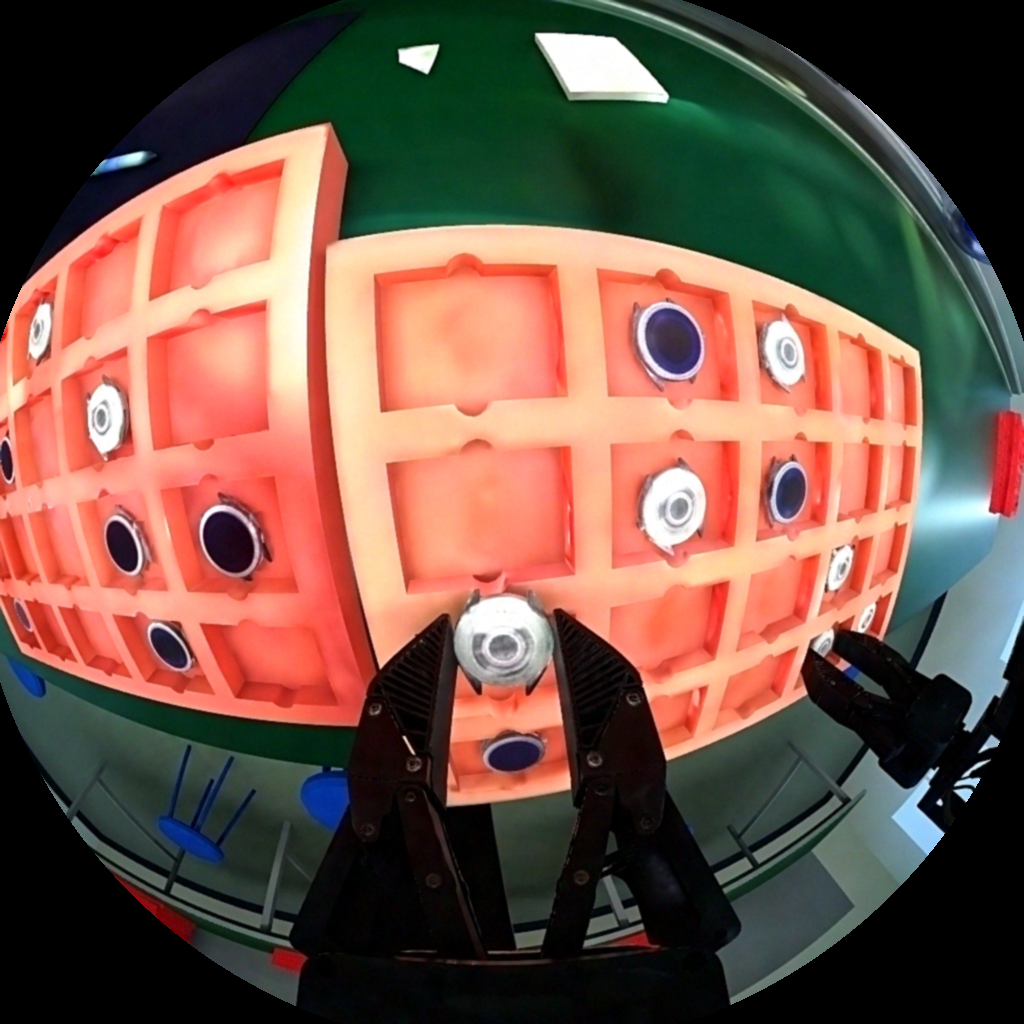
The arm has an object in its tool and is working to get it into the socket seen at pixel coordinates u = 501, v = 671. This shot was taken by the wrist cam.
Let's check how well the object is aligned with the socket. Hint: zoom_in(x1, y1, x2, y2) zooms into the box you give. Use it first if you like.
zoom_in(280, 380, 760, 860)
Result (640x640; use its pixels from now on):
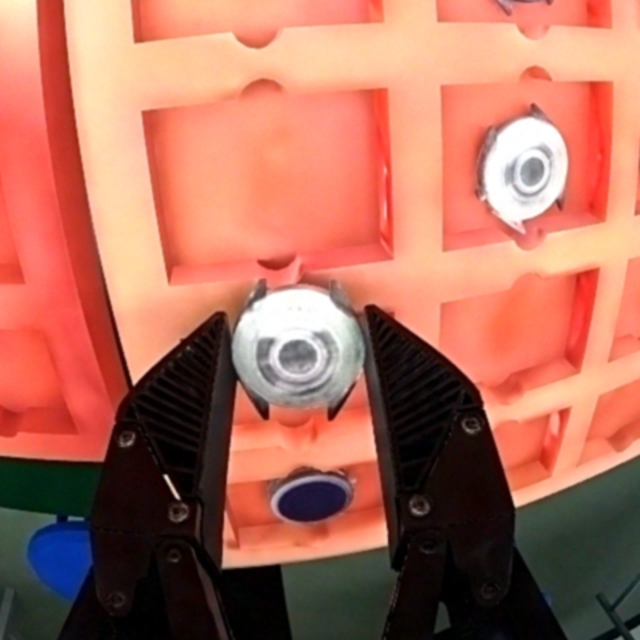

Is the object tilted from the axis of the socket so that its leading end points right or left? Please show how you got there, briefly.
Leading end at (298, 344)
10 mm back along its center line: (298, 356)
If it were straight, that would be at (303, 361)
The difference has a component of 3.8 px left
At about 3.29 px/mm, that's 3.8 / 3.29 = 1.2 mm
Its back end leans asin(1.2 / 10) = 7° that way, so its leading end points right
Final answer: Right

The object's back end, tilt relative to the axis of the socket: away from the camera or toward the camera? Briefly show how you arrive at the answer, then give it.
If it were straight, the object would be seen about 35° from end-on
It's seen about 23° from end-on
Its back end leans 35 - 23 = 12° toward the camera, so its leading end points away from the camera
Final answer: Toward

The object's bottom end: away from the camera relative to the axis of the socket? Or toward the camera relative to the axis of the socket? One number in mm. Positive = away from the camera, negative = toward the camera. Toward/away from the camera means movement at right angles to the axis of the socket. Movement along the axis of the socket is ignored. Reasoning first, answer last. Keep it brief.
Leading end at (298, 344), socket at (295, 389)
Gap along the axis ≈ 18.0 mm
Pushed straight in, it lands at (291, 316)
Its miss has a component of 72.1 px toward the camera
Scale that way ≈ 2.15 px/mm
Offset = 72.1 / 2.15 = 33.5 mm
Final answer: -33.5

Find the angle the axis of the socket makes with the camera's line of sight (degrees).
40°
